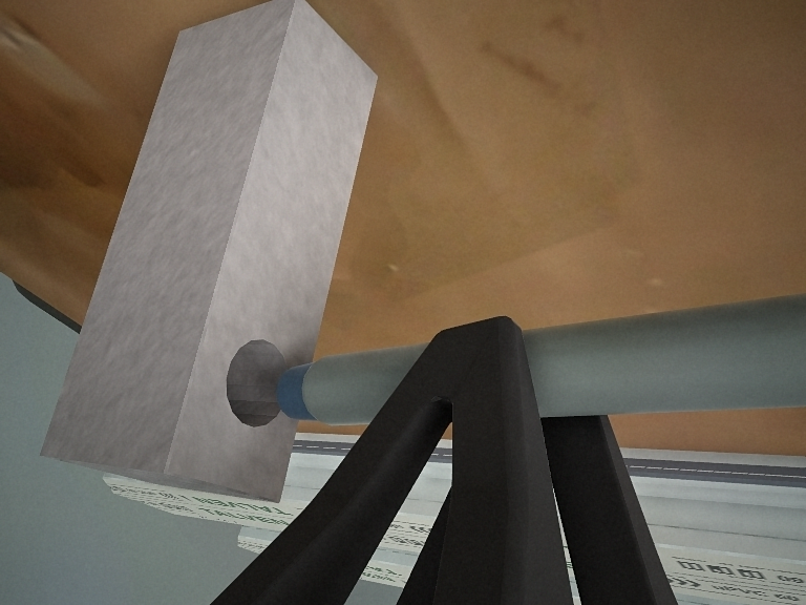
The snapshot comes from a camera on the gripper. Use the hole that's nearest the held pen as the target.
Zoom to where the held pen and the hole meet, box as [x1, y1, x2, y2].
[150, 230, 480, 560]
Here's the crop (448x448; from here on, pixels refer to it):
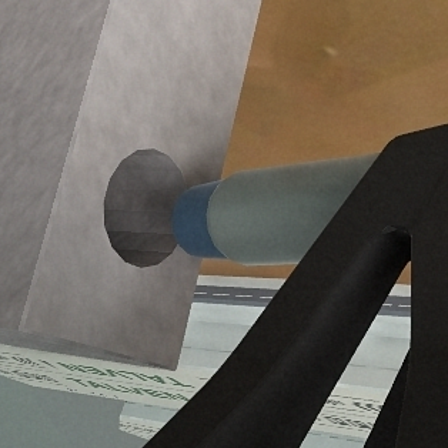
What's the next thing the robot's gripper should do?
Swing the held pen's tail end 4.7° down in the image and 11.2° away from the camera, pivoting on its leading end. Move the held pen 1.7 mm up in the image and 2.3 mm toward the camera. Then push it straight in.
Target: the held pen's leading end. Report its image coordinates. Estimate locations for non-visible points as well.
[201, 221]
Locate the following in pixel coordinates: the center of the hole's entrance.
[147, 207]
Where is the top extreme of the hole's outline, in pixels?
[151, 148]
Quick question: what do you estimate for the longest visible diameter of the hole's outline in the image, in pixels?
120 px
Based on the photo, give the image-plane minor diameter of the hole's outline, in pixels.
84 px
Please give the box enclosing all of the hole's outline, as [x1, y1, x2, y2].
[103, 148, 188, 268]
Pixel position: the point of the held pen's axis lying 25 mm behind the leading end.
[316, 211]
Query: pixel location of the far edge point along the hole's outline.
[188, 209]
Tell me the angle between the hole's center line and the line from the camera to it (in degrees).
45.4°
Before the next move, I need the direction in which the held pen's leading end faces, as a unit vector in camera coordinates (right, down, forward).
[-0.70, 0.13, 0.70]
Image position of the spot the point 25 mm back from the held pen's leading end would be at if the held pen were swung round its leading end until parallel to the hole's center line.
[339, 228]
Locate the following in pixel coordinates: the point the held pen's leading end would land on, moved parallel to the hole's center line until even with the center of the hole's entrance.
[157, 219]
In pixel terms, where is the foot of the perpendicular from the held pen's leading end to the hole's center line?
[191, 209]
